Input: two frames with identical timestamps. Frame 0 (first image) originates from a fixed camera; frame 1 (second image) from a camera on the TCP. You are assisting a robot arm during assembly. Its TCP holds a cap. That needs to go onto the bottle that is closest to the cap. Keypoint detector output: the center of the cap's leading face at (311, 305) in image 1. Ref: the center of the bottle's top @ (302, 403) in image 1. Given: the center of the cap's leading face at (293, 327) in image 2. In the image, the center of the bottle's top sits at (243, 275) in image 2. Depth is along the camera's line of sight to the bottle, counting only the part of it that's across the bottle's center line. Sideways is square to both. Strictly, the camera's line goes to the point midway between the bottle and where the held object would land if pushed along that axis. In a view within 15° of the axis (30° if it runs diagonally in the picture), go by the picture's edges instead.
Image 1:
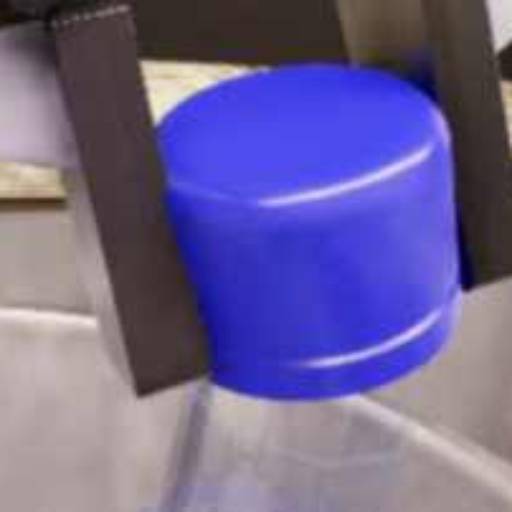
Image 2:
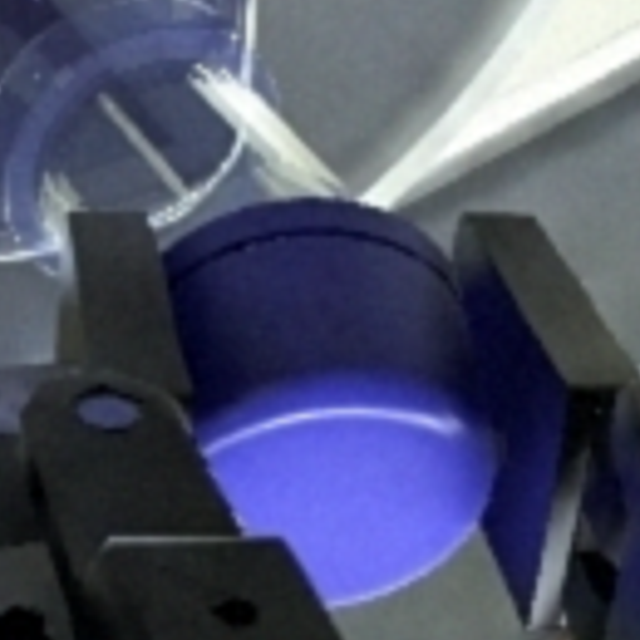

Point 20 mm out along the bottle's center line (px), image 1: (344, 233)
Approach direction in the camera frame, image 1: [-0.20, 0.94, 0.28]
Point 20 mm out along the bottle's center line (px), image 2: (347, 401)
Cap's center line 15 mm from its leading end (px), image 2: (312, 448)
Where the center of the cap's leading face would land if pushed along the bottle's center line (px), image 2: (238, 261)
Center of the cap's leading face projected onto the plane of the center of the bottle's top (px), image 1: (289, 394)

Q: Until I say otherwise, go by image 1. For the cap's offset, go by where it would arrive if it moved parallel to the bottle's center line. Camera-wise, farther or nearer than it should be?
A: Farther

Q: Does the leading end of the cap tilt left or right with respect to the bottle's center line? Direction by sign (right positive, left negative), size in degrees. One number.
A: 16.4

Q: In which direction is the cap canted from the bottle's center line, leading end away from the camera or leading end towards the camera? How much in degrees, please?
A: 15.9 degrees away

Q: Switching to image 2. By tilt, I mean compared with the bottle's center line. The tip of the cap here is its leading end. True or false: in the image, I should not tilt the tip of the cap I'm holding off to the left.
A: False

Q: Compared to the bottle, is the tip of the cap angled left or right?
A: Right.
